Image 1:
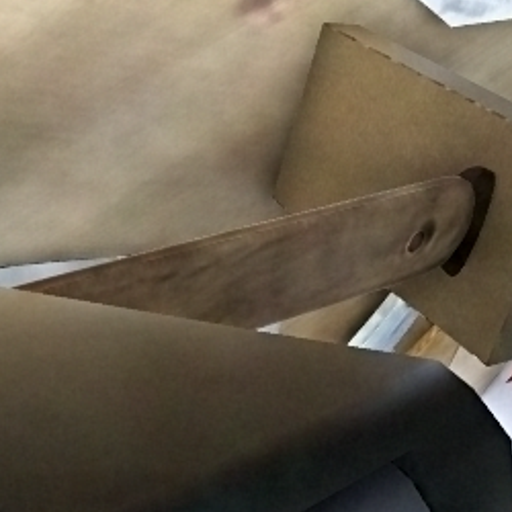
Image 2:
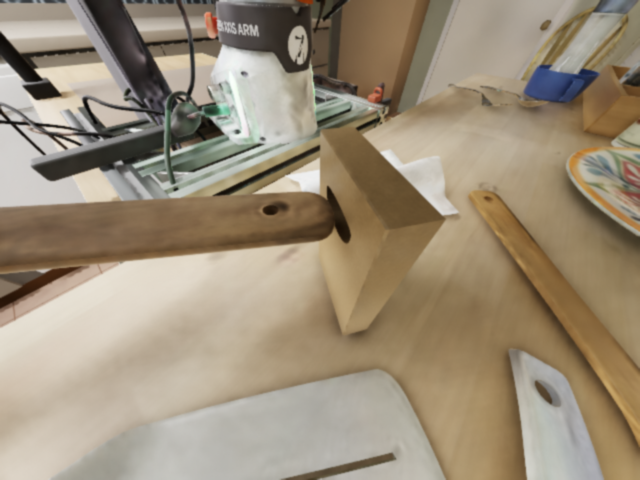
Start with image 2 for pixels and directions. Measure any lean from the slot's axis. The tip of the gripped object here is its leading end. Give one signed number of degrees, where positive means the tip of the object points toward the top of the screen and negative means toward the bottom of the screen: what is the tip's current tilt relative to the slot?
-4

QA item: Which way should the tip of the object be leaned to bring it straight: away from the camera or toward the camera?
The tip should be leaned 5° toward the camera.

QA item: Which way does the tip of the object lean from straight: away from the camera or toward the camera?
The tip leans 5° away from the camera.

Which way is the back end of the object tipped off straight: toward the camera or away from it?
The back end is tipped toward the camera.
